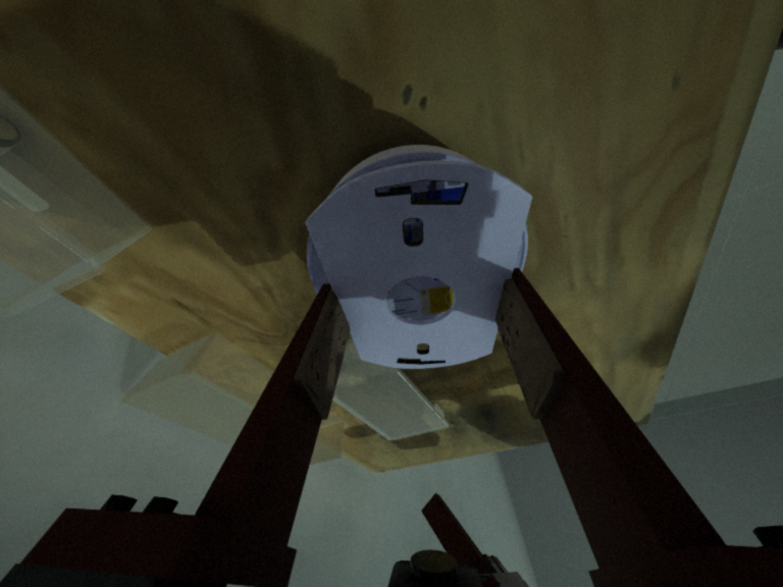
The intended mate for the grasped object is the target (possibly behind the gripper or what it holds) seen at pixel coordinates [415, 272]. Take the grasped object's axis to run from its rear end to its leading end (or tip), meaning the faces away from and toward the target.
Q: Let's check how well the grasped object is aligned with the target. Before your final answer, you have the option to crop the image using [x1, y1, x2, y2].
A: [220, 30, 660, 470]
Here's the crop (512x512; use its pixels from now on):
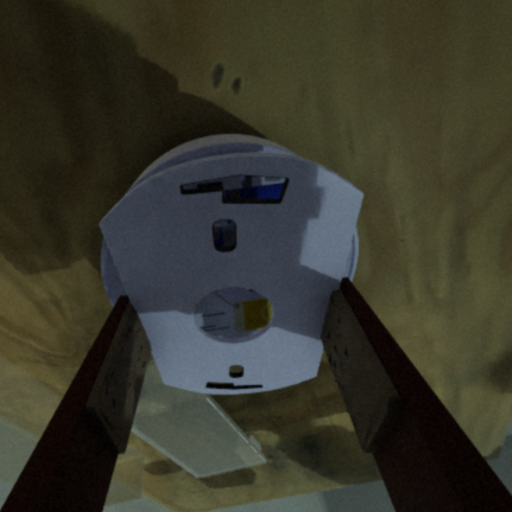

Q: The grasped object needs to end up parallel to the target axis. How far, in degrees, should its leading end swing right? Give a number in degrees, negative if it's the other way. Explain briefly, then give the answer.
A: Leading end at (231, 313)
10 mm back along its center line: (232, 337)
If it were straight, that would be at (234, 335)
The difference has a component of 2.6 px left
At about 3.42 px/mm, that's 2.6 / 3.42 = 0.8 mm
Its rear end leans asin(0.8 / 10) = 5° that way, so its leading end points right
Answer: -5

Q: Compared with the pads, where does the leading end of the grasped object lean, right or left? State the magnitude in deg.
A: Unclear from this view: probably between 30 degrees left and 7 degrees right. I'd look again from closer, or from another side.

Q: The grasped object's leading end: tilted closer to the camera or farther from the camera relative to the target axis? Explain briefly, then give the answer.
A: If it were straight, the grasped object would be seen about 41° from end-on
It's seen about 46° from end-on
Its rear end leans 46 - 41 = 5° farther from the camera, so its leading end points closer to the camera
Answer: Closer

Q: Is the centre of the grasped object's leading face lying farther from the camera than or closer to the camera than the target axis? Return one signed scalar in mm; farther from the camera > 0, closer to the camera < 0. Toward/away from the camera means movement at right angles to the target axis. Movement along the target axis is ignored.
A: -4.1

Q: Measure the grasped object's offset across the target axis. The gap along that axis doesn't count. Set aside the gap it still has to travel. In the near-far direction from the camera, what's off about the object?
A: It's too near the camera.

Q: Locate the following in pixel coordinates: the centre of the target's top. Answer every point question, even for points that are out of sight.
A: (227, 282)

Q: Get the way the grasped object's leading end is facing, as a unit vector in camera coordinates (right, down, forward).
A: [0.05, -0.70, 0.71]

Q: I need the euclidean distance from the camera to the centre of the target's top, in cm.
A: 11.4 cm
